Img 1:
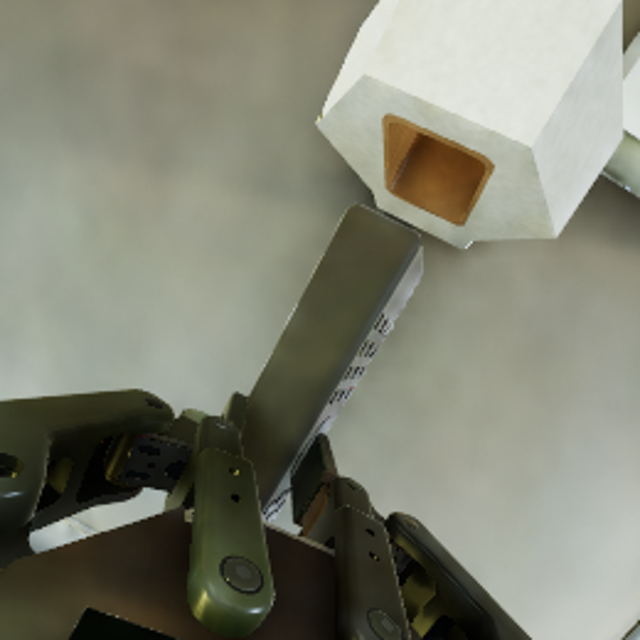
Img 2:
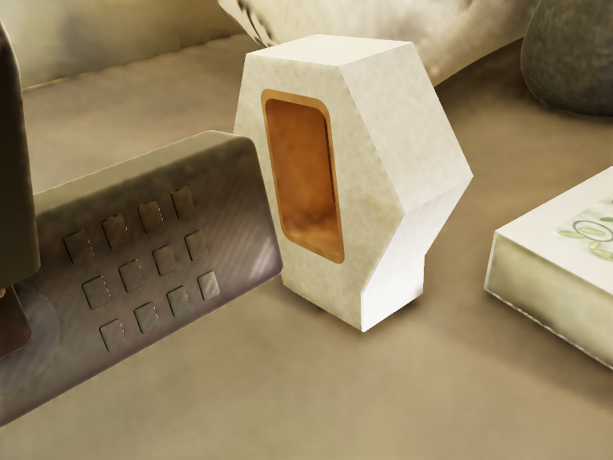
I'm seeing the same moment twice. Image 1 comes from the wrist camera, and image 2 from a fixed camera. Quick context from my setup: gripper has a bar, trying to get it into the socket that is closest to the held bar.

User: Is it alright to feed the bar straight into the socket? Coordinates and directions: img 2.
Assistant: Not yet. Twist the bar 5 degrees clockwise, as seen from its tail end. Then guide it straight in.

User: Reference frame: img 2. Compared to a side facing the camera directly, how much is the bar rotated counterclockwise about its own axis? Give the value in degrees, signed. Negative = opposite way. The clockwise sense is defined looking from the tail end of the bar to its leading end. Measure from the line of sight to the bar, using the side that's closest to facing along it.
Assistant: -23

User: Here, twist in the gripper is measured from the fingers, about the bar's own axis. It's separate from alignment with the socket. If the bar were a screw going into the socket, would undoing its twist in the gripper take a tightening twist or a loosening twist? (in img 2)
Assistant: It would take a tightening twist of 25 degrees.

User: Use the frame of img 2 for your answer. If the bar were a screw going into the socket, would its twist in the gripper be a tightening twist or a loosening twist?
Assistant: It would be a loosening twist of 25 degrees.
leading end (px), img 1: (394, 236)
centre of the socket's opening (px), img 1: (429, 179)
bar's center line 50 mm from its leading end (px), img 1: (322, 362)
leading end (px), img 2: (251, 199)
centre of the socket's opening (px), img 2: (302, 177)
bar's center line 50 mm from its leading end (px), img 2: (102, 267)
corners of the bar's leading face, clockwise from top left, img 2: (214, 128), (256, 136), (288, 270), (247, 251)
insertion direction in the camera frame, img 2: [0.76, -0.38, 0.53]
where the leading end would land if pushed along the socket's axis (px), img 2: (300, 178)
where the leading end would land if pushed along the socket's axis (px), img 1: (426, 178)
